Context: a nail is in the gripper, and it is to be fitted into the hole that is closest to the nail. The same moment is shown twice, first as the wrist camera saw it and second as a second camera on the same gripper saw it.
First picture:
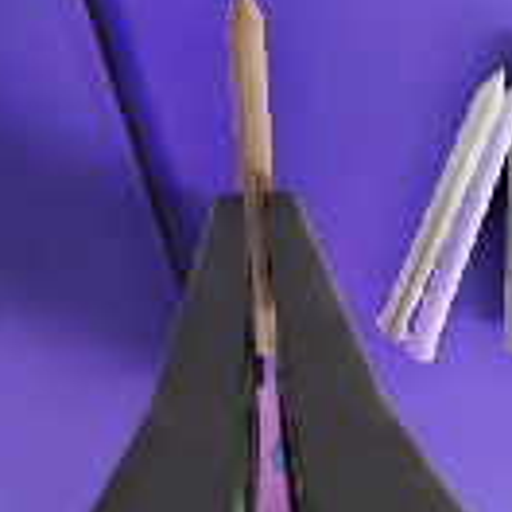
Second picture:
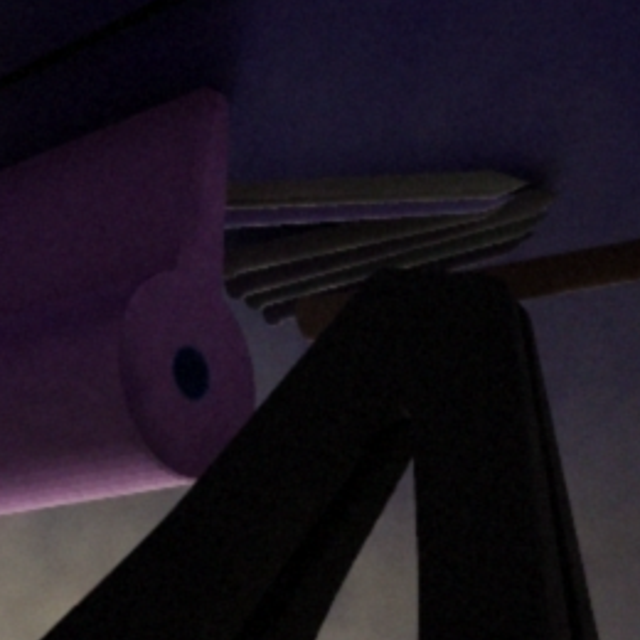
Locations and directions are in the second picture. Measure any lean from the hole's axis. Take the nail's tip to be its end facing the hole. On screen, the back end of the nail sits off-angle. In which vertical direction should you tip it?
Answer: Up

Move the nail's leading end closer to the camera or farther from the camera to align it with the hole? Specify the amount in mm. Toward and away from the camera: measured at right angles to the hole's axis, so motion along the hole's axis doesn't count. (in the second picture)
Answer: 0.9 mm closer

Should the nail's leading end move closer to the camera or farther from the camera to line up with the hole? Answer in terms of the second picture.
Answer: Closer

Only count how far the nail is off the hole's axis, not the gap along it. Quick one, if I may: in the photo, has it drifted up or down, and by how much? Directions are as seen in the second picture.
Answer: Up, 2.9 mm

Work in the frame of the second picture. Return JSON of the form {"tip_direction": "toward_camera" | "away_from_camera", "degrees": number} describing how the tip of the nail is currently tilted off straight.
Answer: {"tip_direction": "toward_camera", "degrees": 8}

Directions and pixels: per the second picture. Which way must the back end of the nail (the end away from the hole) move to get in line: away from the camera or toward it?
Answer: Toward it
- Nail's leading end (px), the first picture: (266, 340)
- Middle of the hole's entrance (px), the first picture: (297, 452)
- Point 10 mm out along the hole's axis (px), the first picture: (281, 394)
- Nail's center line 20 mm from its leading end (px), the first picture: (256, 204)
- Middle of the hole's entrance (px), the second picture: (191, 372)
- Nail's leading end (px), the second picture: (304, 318)
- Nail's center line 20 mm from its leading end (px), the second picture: (484, 286)
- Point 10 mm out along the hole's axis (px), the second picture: (261, 356)
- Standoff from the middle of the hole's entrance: 15.8 mm
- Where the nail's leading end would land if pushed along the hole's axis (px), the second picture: (190, 346)
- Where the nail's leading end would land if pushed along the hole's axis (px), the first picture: (291, 433)
